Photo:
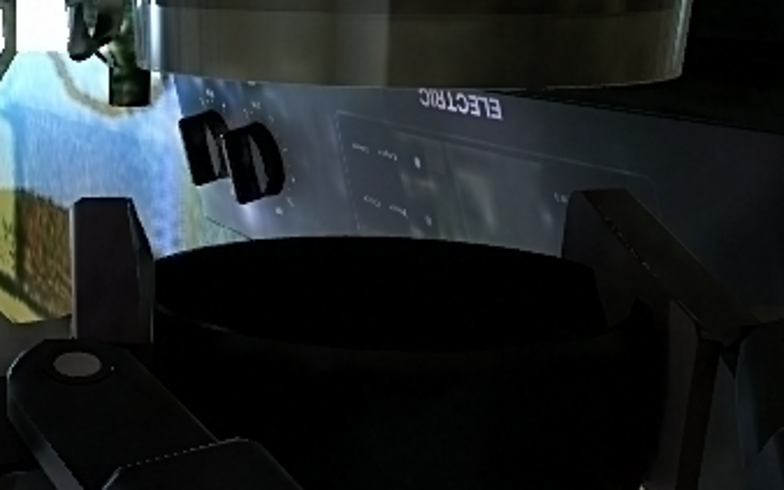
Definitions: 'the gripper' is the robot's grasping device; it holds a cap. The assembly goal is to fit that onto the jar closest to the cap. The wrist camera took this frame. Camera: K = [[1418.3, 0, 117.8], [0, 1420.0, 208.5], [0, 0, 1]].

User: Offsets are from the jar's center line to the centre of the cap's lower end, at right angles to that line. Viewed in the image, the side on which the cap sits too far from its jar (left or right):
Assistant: Left
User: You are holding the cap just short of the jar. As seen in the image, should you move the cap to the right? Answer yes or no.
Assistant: Yes
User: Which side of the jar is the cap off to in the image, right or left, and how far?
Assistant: Left, 1.0 mm
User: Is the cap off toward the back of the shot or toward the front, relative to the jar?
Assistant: Toward the back
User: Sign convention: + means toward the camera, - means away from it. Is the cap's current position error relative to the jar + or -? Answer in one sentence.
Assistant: The error is -.
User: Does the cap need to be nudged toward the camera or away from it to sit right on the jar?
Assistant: Toward it
